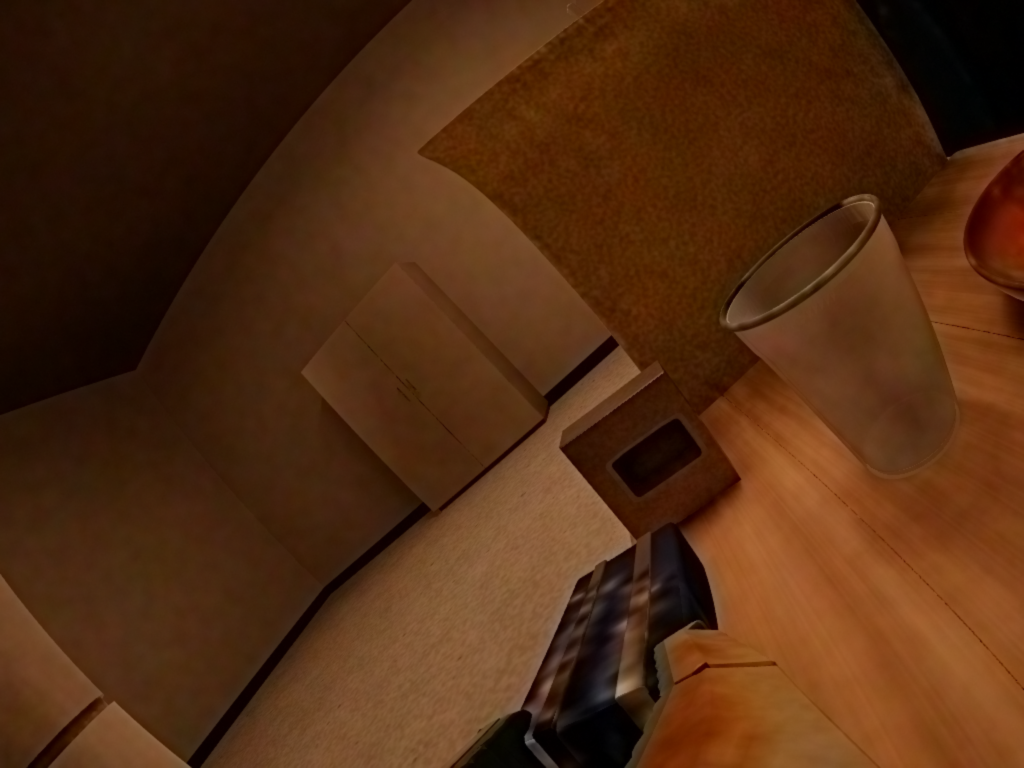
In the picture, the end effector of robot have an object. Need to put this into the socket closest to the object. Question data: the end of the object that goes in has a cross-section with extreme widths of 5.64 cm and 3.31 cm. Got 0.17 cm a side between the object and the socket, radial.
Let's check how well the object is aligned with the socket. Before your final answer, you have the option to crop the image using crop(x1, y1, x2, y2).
crop(350, 218, 900, 768)
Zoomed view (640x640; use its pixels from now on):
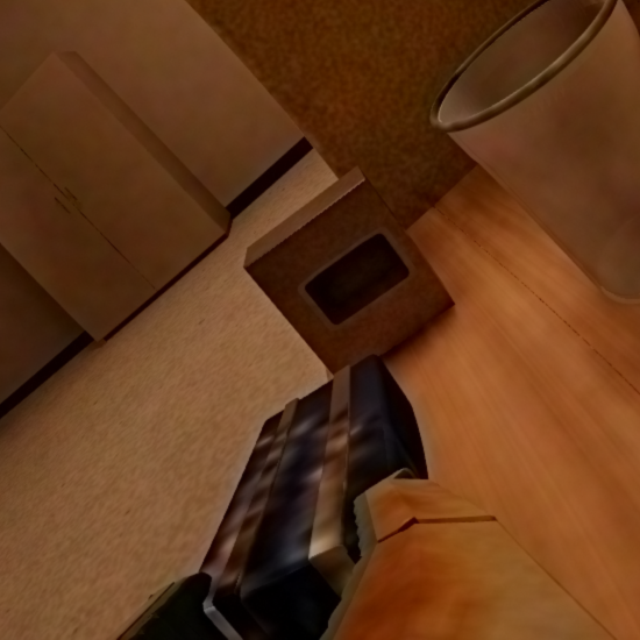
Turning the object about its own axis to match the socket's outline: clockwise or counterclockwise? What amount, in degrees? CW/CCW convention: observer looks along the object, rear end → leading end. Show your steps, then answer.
Across its leading end, its midline runs from (283, 447) to (393, 379)
Matched to the socket, that would run from (284, 448) to (393, 378)
So it's rolled about 1° clockwise
Final answer: counterclockwise, 1°
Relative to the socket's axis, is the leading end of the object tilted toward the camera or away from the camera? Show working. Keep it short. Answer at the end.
Leading end at (337, 414)
50 mm back along its center line: (333, 463)
If it were straight, that would be at (344, 494)
The difference has a component of 29.1 px toward the camera
At about 2.11 px/mm, that's 29.1 / 2.11 = 13.8 mm
Its rear end leans asin(13.8 / 50) = 16° that way, so its leading end points away from the camera
Final answer: away
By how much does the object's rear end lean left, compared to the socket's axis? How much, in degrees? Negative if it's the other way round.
2
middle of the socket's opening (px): (357, 280)
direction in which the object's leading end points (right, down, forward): [0.26, 0.02, 0.97]
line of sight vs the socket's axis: 23°
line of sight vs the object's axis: 20°
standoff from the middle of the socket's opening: 138.7 mm
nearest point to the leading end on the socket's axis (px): (388, 406)
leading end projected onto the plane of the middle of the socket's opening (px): (323, 286)
